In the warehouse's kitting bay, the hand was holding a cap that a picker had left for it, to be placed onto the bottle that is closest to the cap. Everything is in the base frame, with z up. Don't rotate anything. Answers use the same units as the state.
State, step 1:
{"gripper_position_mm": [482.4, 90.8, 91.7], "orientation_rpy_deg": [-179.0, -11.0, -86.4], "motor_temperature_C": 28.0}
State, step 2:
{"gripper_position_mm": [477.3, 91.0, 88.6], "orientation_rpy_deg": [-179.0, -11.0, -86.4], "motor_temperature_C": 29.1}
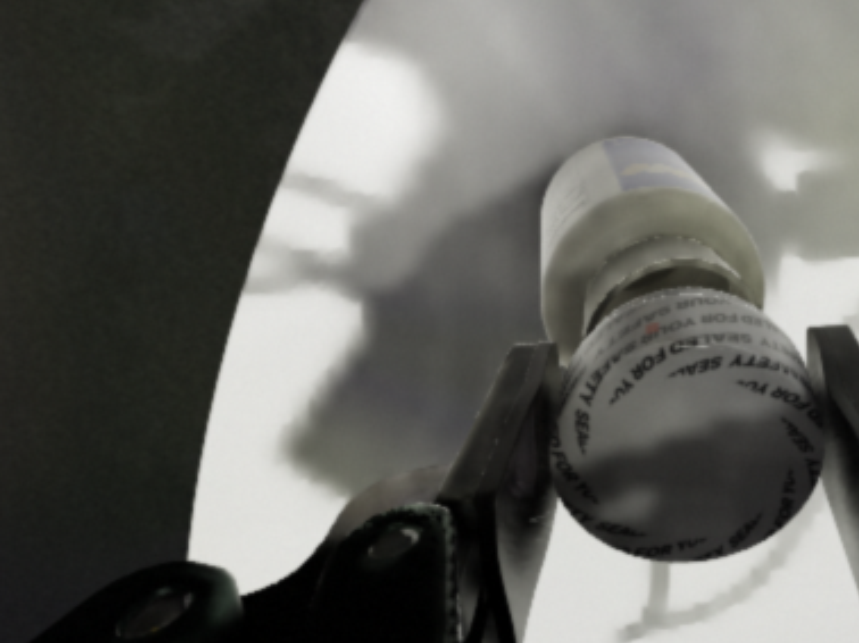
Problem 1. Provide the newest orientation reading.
[-179.0, -11.0, -86.4]
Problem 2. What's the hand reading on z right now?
88.6 mm
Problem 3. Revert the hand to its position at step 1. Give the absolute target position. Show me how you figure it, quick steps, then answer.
Now at [477.3, 91.0, 88.6]
Move by [5.1, -0.2, 3.1]
x: 477.3 + 5.1 = 482.4
y: 91.0 - 0.2 = 90.8
z: 88.6 + 3.1 = 91.7
Answer: [482.4, 90.8, 91.7]
